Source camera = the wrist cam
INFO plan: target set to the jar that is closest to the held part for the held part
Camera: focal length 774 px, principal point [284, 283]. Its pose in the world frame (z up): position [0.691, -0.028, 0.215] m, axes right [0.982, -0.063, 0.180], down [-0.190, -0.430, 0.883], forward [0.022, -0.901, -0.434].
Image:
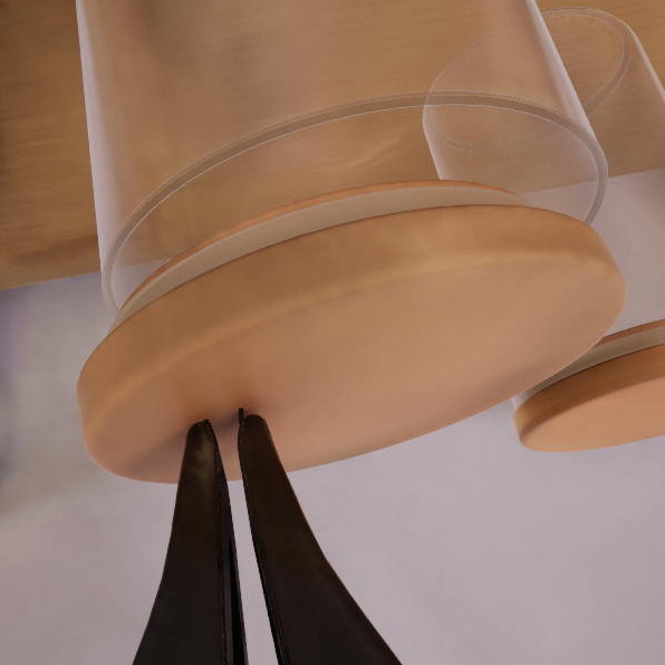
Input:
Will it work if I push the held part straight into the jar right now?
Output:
No. Tilt the held part's rear end 3° to the left, pivoting on its leading end. Move the held part 6.6 mm to the right and 4.9 mm nearer to the camera. Then slide it straight in.

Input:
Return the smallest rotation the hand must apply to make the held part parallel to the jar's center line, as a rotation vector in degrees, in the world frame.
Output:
[0, -3, 0]

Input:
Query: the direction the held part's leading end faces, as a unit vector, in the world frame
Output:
[-0.05, -0.01, -1.00]

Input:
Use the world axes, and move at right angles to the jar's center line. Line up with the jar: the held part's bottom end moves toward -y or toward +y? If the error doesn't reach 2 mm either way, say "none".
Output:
+y

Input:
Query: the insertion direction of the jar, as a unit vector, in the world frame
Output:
[0.00, 0.00, -1.00]
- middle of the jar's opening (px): [355, 264]
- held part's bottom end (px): [332, 306]
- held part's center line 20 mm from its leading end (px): [359, 397]
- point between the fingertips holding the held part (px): [226, 434]
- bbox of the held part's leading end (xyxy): [111, 176, 546, 391]
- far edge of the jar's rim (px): [371, 345]
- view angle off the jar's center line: 64°
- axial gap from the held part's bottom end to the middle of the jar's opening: 5.6 mm
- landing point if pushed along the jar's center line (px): [326, 282]
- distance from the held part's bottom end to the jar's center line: 8.3 mm
